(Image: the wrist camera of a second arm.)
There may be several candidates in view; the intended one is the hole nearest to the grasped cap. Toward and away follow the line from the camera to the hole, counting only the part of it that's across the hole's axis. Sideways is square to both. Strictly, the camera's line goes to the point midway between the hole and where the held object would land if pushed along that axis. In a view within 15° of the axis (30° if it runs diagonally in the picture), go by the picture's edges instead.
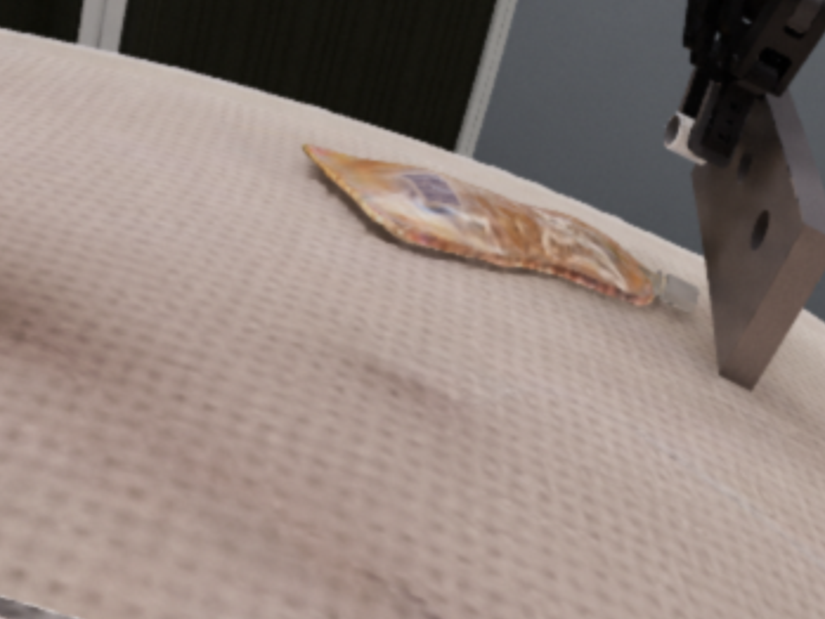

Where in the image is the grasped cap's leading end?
[708, 148]
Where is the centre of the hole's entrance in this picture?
[744, 165]
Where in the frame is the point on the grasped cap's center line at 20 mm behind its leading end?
[673, 130]
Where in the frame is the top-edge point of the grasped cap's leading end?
[714, 130]
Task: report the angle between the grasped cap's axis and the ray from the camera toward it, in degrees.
67.0°
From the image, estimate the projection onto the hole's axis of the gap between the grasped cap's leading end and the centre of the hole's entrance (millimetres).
19.8 mm
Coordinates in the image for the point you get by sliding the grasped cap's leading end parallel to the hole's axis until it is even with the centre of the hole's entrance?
[744, 166]
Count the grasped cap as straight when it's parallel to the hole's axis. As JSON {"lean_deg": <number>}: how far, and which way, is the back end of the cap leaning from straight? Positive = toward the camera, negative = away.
{"lean_deg": 8.7}
